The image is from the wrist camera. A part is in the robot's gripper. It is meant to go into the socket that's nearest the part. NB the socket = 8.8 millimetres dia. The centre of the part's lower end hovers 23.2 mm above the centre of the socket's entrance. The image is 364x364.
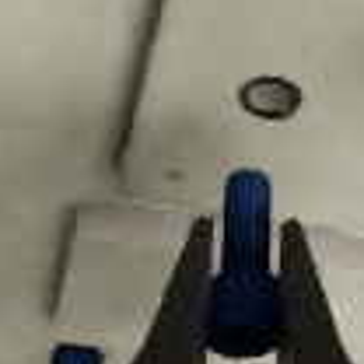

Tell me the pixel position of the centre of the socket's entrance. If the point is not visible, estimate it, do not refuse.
(270, 98)

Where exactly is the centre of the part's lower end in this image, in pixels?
(248, 183)

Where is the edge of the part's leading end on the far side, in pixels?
(248, 198)

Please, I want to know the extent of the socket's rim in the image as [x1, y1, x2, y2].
[247, 83, 293, 113]

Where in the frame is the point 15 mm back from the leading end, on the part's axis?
(245, 260)

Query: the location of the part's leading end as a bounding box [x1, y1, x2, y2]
[225, 168, 271, 198]

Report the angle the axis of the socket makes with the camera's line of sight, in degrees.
49

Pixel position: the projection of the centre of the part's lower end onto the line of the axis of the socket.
(268, 200)

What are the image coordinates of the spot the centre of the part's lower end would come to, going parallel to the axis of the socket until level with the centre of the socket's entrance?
(252, 81)

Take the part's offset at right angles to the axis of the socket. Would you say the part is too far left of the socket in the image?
Yes

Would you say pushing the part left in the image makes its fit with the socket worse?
Yes

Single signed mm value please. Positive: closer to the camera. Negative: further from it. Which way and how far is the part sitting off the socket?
4.8

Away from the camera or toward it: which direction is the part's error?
Toward the camera.

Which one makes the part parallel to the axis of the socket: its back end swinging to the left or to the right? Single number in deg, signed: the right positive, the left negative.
0
